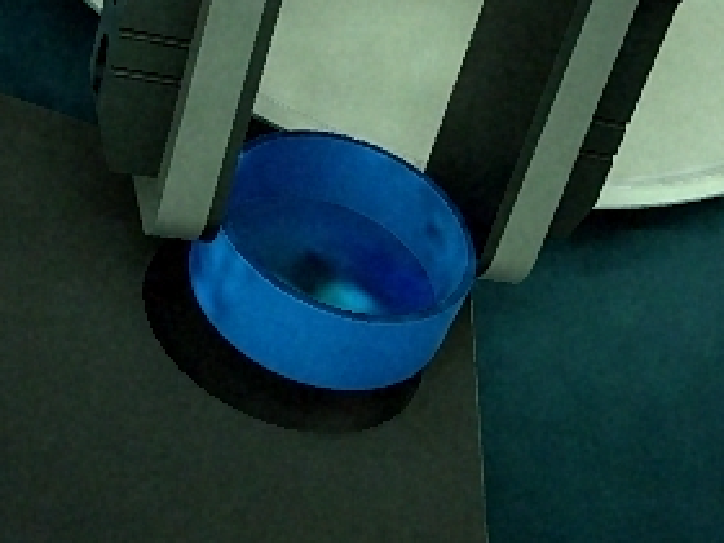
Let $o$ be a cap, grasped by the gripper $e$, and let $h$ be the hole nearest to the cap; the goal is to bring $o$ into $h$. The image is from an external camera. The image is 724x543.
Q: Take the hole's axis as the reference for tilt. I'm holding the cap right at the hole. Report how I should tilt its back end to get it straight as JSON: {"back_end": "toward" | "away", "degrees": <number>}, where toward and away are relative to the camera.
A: {"back_end": "away", "degrees": 5}
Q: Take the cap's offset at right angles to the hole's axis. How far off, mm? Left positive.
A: -1.6 mm
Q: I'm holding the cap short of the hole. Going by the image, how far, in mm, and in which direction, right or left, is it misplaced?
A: 1.6 mm, right
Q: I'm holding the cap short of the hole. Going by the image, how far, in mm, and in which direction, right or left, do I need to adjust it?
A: 1.6 mm, left
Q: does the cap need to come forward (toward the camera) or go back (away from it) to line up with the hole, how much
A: forward, 4.3 mm
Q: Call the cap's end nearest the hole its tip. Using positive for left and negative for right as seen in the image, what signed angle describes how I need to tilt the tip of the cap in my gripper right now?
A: 2°
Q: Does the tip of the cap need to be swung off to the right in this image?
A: No.
